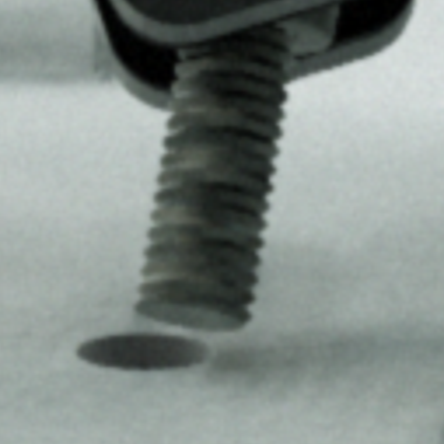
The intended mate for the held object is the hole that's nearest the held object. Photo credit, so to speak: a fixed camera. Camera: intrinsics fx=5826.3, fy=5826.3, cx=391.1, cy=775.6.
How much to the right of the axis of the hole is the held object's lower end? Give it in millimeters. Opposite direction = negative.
3.2

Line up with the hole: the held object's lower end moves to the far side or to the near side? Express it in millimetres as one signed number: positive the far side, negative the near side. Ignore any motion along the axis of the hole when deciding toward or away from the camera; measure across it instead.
1.3

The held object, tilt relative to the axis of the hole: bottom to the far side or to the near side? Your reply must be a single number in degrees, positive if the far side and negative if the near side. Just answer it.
-27

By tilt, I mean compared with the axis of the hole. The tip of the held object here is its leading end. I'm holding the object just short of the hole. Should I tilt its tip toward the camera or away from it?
Away from the camera.

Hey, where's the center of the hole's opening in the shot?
[145, 350]

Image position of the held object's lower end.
[192, 317]

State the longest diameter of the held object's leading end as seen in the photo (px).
118

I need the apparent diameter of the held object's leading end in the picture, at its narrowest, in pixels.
24

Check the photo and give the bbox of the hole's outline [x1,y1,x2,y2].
[78, 332, 212, 368]

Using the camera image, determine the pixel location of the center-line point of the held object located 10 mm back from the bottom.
[216, 172]

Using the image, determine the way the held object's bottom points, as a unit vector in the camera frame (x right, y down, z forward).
[-0.16, 0.98, -0.13]

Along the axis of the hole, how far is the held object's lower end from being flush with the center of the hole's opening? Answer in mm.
2.6 mm

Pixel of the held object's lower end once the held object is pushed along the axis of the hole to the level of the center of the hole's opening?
[192, 355]
